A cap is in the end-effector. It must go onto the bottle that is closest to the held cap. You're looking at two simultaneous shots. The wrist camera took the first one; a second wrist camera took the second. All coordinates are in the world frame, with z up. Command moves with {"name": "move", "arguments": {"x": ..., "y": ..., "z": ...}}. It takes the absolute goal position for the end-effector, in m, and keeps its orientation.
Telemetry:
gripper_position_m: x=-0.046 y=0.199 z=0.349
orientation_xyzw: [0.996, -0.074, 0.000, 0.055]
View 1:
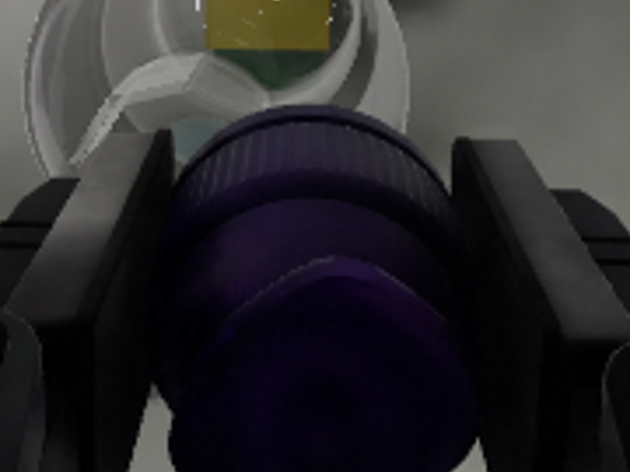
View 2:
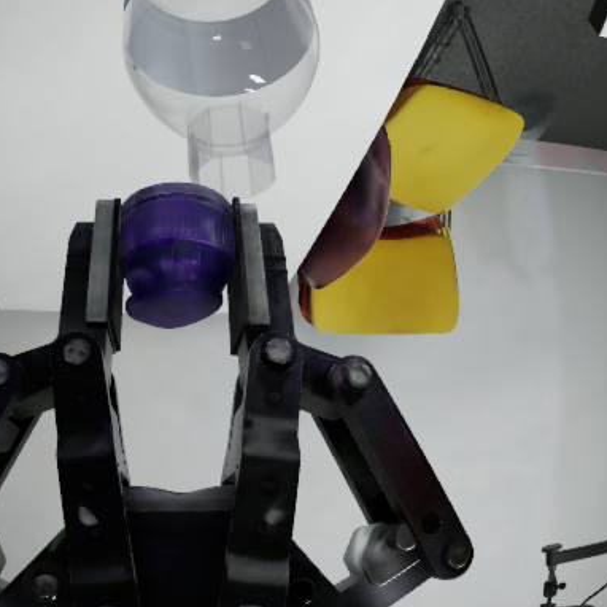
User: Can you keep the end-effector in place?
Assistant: {"name": "move", "arguments": {"x": -0.046, "y": 0.199, "z": 0.349}}
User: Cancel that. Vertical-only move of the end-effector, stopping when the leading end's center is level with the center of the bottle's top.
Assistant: {"name": "move", "arguments": {"x": -0.046, "y": 0.199, "z": 0.335}}
